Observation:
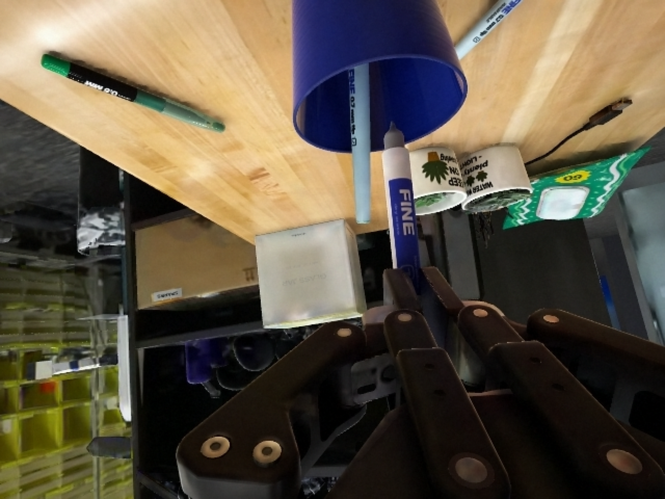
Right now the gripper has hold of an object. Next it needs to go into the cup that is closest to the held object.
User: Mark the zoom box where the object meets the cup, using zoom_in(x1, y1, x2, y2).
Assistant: zoom_in(210, 0, 570, 360)
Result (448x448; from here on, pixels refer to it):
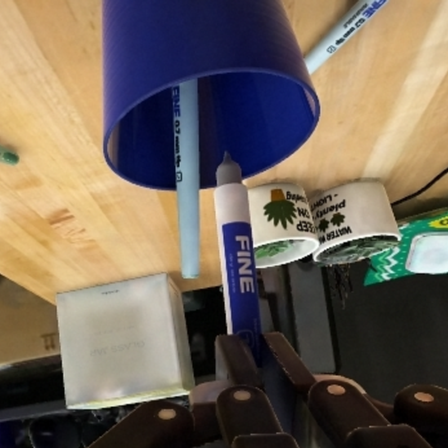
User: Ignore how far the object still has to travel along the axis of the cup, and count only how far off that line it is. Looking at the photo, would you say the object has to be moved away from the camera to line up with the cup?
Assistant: Yes
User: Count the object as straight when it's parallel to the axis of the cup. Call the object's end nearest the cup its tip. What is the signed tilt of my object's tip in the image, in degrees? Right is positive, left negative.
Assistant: 4°
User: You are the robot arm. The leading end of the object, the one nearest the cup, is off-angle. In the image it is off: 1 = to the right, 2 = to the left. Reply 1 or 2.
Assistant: 1
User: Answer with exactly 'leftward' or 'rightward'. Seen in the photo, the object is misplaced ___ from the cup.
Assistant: rightward
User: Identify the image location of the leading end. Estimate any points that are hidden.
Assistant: [226, 151]
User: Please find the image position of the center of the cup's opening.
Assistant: [210, 141]
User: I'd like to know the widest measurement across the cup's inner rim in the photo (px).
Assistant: 213
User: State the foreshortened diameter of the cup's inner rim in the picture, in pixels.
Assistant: 108
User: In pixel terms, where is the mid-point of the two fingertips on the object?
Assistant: [247, 360]
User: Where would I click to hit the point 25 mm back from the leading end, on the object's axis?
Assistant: [233, 217]
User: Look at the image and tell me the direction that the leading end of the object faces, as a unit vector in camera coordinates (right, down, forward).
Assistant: [-0.06, -0.98, 0.21]
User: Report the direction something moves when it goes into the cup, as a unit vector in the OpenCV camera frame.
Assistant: [-0.13, -0.97, 0.22]
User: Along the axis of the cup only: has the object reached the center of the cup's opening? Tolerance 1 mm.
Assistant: no
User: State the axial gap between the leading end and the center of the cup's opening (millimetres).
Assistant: 11.6
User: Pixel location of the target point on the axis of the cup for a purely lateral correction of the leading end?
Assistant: [214, 169]
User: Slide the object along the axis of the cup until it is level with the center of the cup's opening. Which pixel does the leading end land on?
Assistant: [221, 122]
